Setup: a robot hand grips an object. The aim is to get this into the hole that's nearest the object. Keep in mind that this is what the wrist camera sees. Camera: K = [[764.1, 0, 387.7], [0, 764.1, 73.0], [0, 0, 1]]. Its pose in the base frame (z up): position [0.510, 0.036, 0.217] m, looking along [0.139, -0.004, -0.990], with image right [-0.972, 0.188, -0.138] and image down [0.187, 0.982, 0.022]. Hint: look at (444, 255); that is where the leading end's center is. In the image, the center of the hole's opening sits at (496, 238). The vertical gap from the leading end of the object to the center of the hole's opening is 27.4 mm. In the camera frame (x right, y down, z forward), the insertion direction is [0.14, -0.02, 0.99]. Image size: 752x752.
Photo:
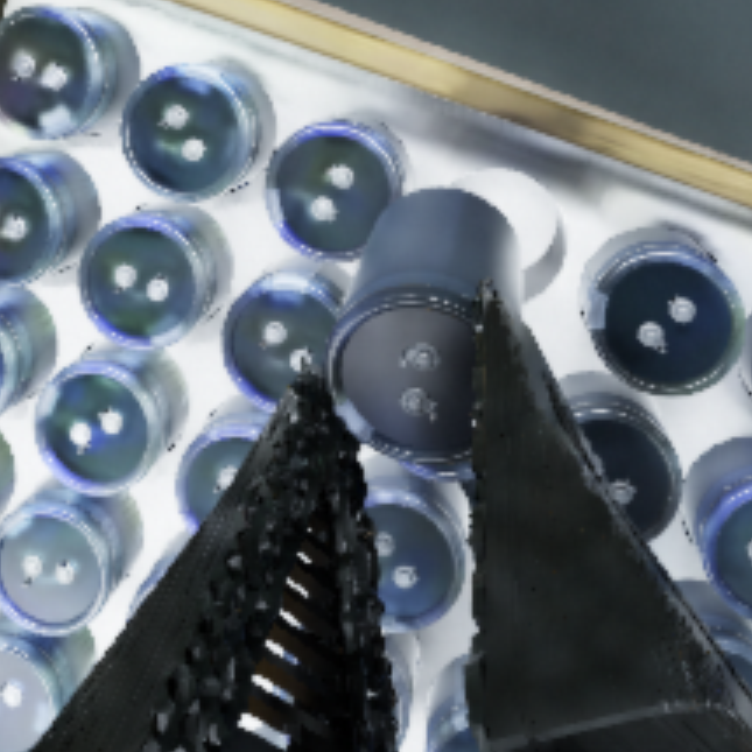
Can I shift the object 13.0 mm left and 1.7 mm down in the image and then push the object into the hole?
No. That move goes the wrong way. Tilt the object's tail end 13° up in the image, pivoting on its leading end. Move the object 13.0 mm right and 1.7 mm down in the image. Then slide it straight in.

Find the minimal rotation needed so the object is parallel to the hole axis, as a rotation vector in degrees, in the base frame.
[13, -4, 0]

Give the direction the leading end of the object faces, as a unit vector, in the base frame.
[-0.08, -0.22, -0.97]
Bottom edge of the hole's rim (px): (496, 307)
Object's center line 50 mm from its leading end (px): (419, 384)
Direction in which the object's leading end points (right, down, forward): [0.17, -0.25, 0.95]
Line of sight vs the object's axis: 29°
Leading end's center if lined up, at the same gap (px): (497, 264)
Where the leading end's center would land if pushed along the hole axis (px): (450, 231)
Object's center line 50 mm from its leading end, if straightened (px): (427, 325)
